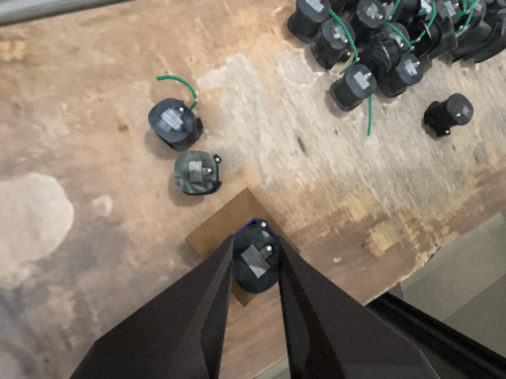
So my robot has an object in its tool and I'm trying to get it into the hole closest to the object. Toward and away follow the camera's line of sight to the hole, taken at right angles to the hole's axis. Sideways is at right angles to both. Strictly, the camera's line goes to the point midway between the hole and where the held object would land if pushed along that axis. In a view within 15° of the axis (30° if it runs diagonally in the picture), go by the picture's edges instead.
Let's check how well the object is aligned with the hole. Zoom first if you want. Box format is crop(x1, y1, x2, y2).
crop(180, 180, 300, 300)
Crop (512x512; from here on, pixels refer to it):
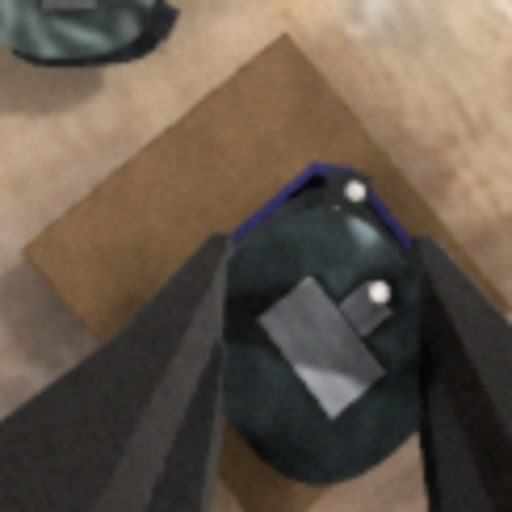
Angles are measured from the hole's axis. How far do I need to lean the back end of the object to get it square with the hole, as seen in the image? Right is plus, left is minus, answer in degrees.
6°
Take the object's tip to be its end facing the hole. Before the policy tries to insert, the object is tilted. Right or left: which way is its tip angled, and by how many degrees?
Right, 6 degrees
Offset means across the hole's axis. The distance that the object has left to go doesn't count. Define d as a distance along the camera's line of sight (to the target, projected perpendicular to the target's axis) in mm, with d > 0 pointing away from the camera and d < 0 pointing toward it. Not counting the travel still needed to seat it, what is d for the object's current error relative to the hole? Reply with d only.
-2.6
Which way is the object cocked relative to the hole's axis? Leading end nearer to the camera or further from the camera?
Further
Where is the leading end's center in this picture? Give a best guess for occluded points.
[329, 306]
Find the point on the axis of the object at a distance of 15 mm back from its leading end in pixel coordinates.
[330, 327]
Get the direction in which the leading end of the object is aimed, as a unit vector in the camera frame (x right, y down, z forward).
[0.02, 0.17, 0.99]
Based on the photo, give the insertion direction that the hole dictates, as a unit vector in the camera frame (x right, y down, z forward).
[-0.15, 0.07, 0.99]
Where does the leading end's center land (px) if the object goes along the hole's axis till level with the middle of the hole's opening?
[316, 286]
